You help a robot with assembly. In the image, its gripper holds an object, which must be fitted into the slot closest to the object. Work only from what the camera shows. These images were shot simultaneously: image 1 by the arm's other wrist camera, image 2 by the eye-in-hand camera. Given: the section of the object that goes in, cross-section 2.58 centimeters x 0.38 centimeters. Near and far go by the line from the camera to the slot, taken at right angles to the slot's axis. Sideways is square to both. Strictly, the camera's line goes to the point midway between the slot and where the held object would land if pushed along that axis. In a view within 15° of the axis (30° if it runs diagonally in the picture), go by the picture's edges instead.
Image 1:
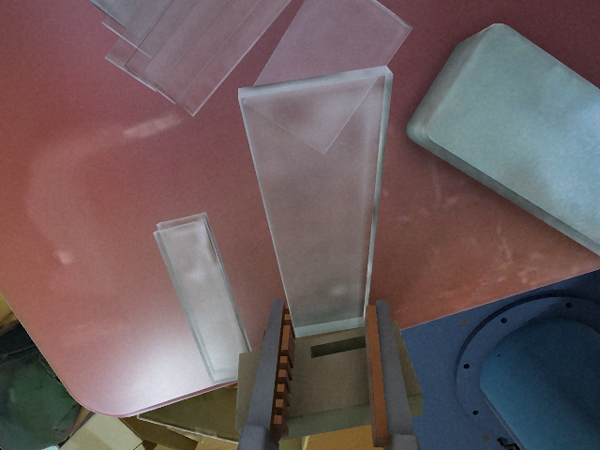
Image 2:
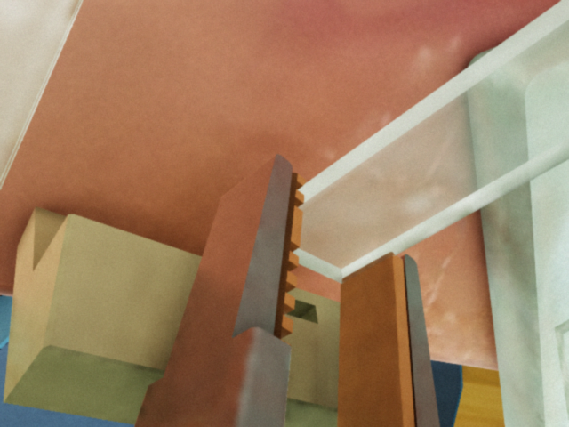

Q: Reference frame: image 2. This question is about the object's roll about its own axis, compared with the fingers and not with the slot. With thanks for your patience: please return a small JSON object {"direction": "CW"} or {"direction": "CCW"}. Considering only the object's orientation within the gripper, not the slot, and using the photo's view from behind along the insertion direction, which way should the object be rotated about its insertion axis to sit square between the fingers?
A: {"direction": "CW"}

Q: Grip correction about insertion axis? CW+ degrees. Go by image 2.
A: +10.9°

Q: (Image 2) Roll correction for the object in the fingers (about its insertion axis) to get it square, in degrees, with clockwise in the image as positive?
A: 10.9°

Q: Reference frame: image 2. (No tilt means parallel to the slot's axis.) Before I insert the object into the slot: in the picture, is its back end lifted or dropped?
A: Dropped

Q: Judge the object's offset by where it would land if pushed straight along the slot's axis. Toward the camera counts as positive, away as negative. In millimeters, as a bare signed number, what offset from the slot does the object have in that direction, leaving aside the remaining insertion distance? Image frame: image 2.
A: 2

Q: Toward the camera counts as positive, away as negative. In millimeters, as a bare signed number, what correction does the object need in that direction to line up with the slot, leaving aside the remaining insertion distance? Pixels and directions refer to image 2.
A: -2

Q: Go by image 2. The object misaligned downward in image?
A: No
